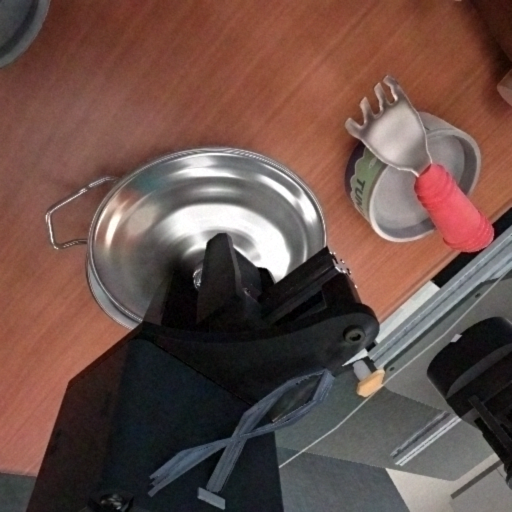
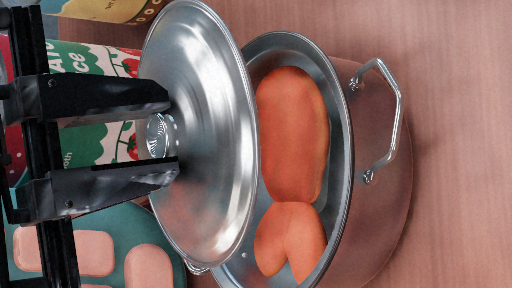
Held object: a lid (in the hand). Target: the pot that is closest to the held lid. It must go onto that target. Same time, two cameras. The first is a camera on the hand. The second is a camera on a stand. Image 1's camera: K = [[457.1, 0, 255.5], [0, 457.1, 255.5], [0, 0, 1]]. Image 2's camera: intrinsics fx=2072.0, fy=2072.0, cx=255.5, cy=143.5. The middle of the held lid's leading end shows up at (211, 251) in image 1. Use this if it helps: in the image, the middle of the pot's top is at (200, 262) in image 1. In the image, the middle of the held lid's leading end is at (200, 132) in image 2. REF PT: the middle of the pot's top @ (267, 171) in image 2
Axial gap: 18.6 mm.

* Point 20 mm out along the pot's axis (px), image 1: (211, 291)
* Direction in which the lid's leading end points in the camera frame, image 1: [-0.14, -0.63, 0.76]
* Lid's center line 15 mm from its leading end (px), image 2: (161, 136)
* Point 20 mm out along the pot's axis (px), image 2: (218, 167)
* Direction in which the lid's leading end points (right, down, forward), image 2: [0.88, -0.09, 0.47]
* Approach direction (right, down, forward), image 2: [0.83, 0.08, 0.55]
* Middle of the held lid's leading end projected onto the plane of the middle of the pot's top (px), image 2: (244, 137)
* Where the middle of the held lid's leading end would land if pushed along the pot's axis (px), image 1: (200, 226)

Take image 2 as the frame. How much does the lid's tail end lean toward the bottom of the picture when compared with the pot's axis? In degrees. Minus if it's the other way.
10

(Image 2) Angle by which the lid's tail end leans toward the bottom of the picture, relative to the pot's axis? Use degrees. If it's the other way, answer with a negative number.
10

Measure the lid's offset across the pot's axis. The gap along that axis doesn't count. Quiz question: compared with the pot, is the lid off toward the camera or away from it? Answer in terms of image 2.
Away from it

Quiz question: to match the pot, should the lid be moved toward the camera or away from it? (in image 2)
Toward it

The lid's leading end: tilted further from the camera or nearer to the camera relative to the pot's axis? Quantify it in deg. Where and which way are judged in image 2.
Nearer, 5 degrees

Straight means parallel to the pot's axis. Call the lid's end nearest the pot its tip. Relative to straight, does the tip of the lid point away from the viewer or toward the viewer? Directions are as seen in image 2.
toward

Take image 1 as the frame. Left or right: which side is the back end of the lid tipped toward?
Left

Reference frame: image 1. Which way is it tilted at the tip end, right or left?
right
